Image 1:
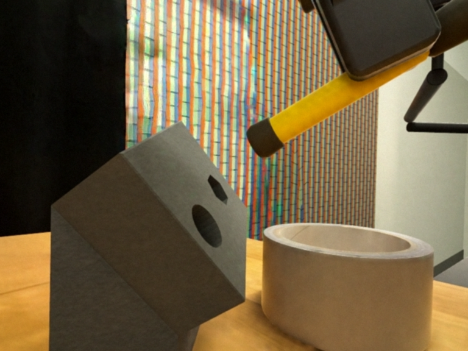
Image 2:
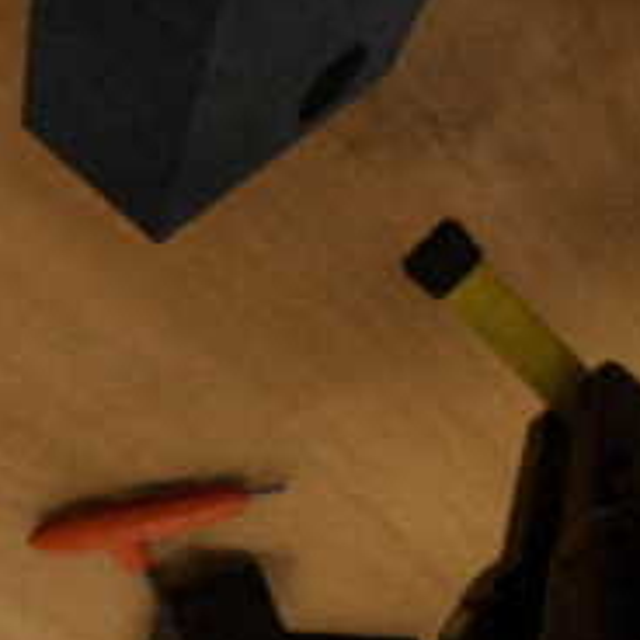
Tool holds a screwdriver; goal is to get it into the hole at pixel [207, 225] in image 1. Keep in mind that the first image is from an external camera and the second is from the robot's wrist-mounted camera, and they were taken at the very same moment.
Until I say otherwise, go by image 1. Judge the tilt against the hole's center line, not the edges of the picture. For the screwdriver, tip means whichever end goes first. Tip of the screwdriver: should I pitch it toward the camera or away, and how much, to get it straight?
Toward, 9°
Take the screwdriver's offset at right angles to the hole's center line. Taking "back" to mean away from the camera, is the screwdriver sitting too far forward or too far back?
too far forward
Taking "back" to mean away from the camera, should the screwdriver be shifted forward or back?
back
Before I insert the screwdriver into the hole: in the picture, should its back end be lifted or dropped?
Lifted
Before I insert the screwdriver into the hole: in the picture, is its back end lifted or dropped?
Dropped
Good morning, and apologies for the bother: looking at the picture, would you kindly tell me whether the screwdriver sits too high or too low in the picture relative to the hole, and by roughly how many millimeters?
Too high, by 15 mm
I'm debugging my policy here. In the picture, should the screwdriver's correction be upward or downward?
Downward
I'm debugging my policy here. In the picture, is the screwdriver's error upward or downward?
Upward
